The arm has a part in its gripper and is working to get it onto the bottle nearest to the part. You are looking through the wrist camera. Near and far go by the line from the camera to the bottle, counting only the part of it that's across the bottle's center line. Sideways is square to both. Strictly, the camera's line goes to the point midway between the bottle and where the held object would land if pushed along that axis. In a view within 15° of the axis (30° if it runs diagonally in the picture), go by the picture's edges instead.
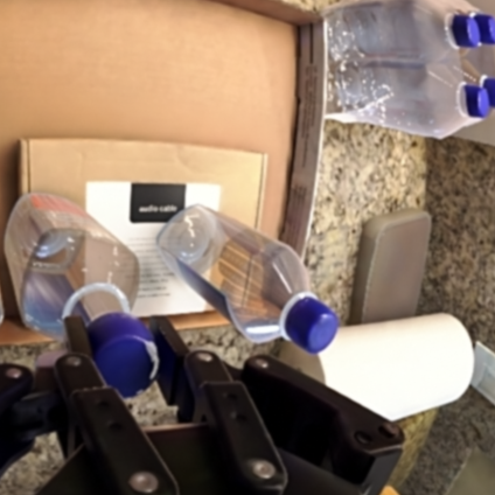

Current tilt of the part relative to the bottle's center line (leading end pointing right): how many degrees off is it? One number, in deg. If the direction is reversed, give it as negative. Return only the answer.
+3
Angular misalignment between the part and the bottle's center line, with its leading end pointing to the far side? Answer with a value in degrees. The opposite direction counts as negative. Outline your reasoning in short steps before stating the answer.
Leading end at x=114, y=344
20 mm back along its center line: x=124, y=367
If it were straight, that would be at x=130, y=370
The difference has a component of 5.4 px to the near side
At about 2.05 px/mm, that's 5.4 / 2.05 = 2.6 mm
Its tail end leans asin(2.6 / 20) = 7° that way, so its leading end points to the far side
Answer: +7
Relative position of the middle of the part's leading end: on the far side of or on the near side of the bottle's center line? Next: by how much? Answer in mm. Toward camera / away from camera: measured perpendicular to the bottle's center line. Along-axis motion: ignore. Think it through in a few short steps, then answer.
Leading end at x=114, y=344, bottle at x=107, y=334
Gap along the axis ≈ 13.0 mm
Pushed straight on, it lands at x=105, y=329
Its miss has a component of 5.4 px to the near side
Scale that way ≈ 1.88 px/mm
Offset = 5.4 / 1.88 = 2.9 mm
Answer: Near side, 2.9 mm
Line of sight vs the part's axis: 28 deg
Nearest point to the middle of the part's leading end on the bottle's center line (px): x=116, y=349
